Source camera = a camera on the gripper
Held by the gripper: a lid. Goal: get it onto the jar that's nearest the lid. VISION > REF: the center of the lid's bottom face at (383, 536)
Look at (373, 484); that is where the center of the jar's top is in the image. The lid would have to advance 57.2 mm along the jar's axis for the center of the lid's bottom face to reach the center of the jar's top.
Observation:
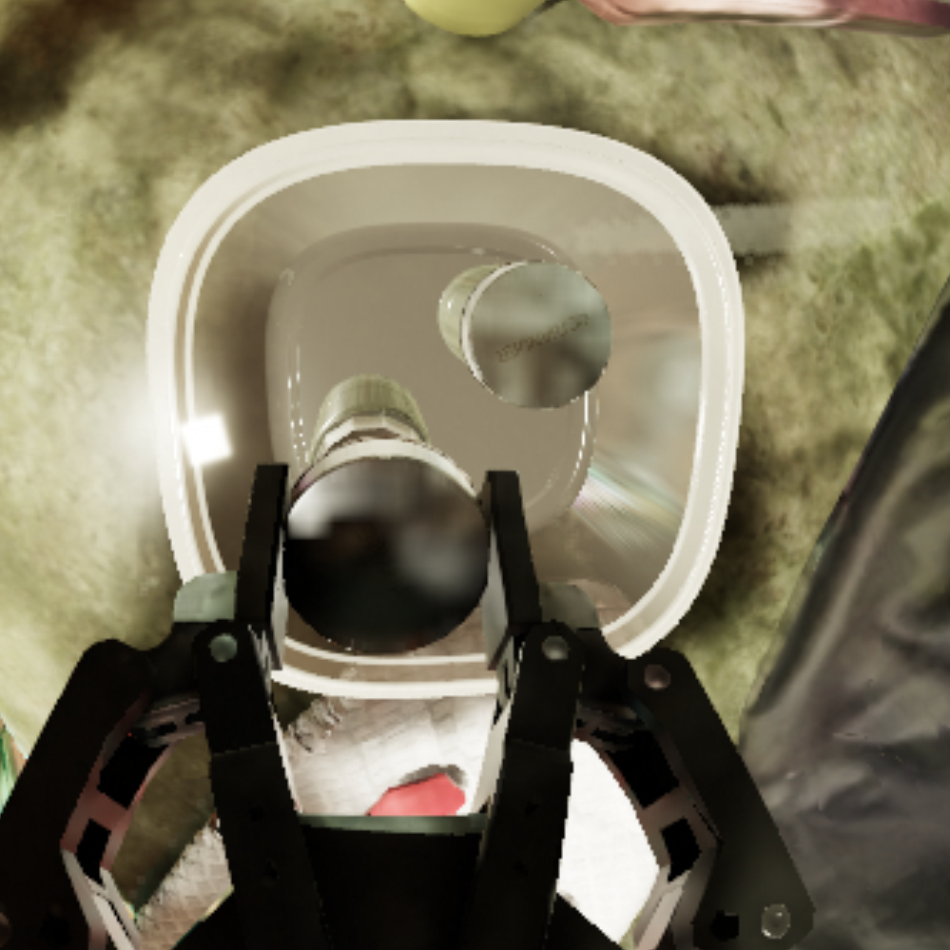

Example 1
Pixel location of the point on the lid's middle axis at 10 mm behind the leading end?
(384, 553)
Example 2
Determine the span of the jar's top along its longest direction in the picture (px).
125
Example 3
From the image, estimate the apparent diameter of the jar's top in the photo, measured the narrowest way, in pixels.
117
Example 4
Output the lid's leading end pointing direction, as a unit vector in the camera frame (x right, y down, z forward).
[-0.04, -0.35, 0.93]
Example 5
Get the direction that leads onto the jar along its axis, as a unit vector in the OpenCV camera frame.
[-0.05, -0.38, 0.92]
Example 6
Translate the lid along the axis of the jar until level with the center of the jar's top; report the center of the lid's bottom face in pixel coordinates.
(376, 462)
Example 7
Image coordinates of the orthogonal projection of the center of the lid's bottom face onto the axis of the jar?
(379, 563)
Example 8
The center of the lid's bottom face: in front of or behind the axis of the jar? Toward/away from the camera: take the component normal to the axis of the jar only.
In front
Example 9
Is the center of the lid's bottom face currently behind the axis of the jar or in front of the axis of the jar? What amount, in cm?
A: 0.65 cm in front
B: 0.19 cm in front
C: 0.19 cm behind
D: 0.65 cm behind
A
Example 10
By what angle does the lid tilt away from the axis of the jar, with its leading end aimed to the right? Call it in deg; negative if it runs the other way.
1
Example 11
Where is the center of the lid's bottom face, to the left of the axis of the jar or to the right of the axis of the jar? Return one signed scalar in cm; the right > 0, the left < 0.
0.15
